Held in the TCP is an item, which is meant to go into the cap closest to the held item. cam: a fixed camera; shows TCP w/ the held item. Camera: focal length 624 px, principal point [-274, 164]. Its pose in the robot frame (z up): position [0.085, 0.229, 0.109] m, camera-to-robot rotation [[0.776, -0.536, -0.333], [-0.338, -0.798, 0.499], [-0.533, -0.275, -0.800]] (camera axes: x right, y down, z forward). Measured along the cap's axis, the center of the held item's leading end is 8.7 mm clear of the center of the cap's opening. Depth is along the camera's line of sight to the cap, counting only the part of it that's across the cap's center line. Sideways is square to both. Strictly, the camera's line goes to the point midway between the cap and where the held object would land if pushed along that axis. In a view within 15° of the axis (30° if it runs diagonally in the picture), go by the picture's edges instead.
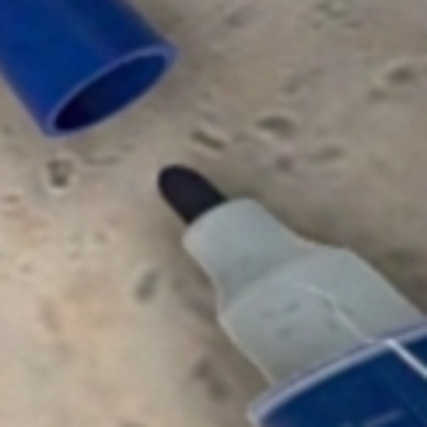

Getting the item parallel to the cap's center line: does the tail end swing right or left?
Left
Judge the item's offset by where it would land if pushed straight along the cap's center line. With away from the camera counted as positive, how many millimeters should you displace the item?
-5.1 mm
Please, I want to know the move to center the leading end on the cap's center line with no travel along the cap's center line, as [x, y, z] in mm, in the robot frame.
[-0.3, 0.0, 5.1]
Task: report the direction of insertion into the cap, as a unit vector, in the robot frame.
[0.00, 1.00, -0.01]
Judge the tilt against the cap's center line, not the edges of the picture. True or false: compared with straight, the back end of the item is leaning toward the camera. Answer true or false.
true
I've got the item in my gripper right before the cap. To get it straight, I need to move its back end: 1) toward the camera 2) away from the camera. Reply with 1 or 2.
2
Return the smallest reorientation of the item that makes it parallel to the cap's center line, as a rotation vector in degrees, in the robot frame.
[14, 0, -1]
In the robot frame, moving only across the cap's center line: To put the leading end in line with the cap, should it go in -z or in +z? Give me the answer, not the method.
+z
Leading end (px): [164, 168]
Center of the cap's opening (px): [108, 95]
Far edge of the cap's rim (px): [120, 108]
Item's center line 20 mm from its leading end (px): [321, 328]
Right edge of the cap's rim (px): [164, 58]
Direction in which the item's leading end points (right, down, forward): [-0.21, -0.70, 0.68]
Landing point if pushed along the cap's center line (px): [113, 109]
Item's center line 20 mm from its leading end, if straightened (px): [310, 338]
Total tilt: 14 degrees
